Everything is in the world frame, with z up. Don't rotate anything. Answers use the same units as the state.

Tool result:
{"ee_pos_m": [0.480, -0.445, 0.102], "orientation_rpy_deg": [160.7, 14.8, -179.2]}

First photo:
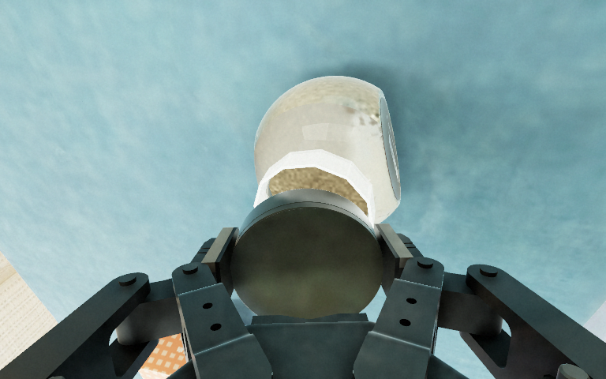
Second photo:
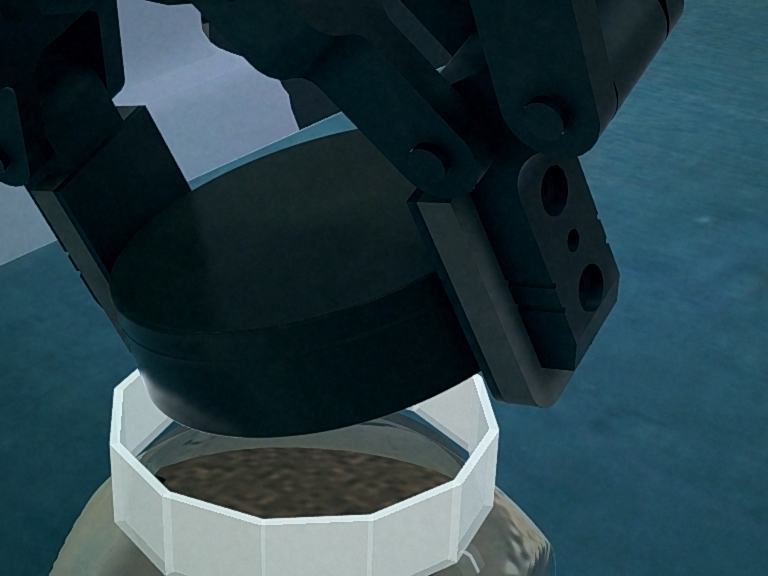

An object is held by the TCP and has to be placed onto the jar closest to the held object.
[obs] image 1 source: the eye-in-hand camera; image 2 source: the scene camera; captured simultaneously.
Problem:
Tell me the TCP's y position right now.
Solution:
-0.445 m

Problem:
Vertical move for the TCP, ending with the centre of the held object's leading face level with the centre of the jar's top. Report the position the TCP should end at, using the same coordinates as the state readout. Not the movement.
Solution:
[0.480, -0.445, 0.091]

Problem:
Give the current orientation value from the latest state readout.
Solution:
[160.7, 14.8, -179.2]

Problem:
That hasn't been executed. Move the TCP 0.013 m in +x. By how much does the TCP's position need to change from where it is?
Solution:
[0.013, 0.000, 0.000]
